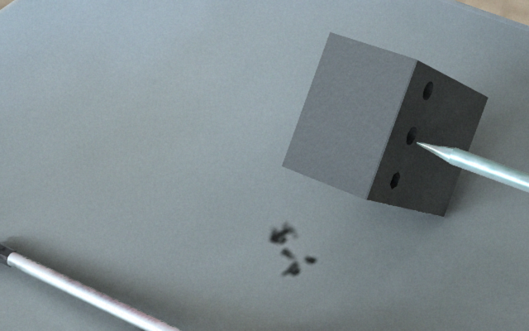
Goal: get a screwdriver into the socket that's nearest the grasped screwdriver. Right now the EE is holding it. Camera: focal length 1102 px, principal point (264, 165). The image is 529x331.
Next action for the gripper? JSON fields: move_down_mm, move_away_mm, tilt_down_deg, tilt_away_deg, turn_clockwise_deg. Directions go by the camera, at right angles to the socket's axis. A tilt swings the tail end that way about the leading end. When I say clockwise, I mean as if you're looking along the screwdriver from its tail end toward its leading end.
{"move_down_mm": -1.6, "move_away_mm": -0.4, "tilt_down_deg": 0, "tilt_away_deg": -5, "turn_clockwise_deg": 0}
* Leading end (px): (419, 143)
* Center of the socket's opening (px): (411, 135)
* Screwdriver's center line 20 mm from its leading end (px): (473, 163)
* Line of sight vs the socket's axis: 66°
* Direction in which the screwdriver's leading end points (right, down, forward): [-0.84, -0.33, 0.44]
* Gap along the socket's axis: 3.4 mm
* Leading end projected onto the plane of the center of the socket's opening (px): (410, 140)
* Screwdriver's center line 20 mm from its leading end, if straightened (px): (471, 162)
